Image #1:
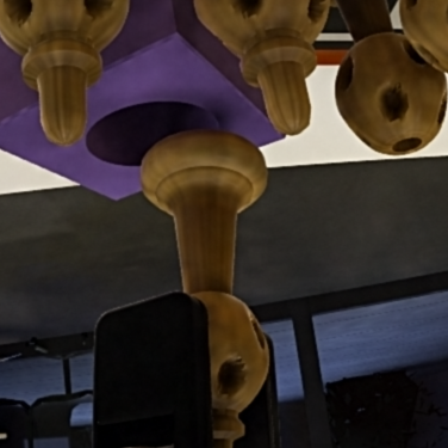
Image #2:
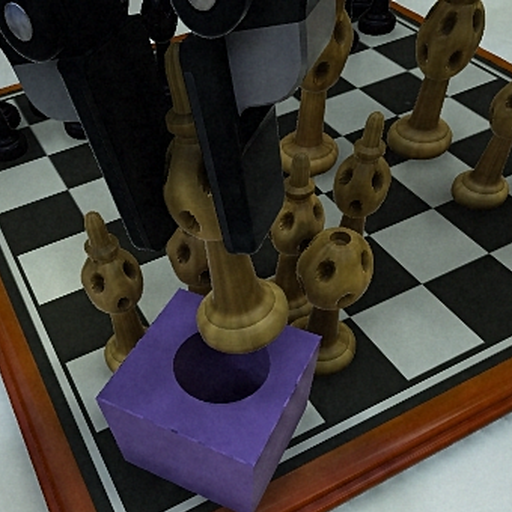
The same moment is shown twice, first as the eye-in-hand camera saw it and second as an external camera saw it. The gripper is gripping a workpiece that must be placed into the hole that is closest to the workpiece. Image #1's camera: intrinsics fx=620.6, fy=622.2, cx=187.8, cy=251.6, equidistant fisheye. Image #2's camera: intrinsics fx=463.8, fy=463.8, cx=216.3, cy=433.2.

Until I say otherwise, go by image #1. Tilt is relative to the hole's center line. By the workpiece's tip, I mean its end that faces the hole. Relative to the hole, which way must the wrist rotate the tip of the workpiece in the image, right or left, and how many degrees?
Left, 6.3 degrees

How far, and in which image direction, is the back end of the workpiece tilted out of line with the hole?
6.3° to the left

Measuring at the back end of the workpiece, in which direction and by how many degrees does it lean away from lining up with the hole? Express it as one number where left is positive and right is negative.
+6.3°

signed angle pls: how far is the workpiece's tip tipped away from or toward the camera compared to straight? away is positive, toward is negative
+9.0°

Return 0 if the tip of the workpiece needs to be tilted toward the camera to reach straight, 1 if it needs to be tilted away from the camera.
0

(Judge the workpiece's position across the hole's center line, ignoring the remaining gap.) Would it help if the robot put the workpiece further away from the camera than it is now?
Yes

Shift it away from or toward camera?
Away

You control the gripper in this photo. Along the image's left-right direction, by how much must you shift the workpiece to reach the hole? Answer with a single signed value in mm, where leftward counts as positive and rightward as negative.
+10.2 mm

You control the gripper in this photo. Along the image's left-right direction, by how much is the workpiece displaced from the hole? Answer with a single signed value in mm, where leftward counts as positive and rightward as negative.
-10.2 mm

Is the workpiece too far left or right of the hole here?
right
